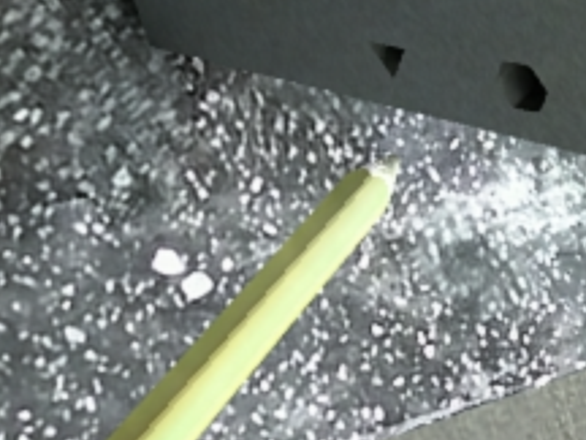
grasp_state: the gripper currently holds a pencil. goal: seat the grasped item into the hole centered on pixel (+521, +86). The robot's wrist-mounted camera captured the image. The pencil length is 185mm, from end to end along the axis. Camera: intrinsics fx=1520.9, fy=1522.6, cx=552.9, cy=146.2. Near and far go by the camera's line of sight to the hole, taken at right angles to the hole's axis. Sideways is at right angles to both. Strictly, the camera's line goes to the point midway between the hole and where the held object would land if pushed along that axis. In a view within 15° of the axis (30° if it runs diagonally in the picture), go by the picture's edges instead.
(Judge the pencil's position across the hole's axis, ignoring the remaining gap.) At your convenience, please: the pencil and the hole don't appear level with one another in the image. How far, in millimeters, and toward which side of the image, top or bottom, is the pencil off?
Toward the top, 6 mm
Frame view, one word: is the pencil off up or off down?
up
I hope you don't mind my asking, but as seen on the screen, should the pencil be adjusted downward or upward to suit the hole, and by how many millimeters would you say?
Downward, 6 mm
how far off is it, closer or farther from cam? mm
farther, 9 mm
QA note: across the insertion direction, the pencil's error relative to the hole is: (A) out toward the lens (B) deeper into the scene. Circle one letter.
B
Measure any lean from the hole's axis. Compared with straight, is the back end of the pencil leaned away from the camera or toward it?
Toward the camera
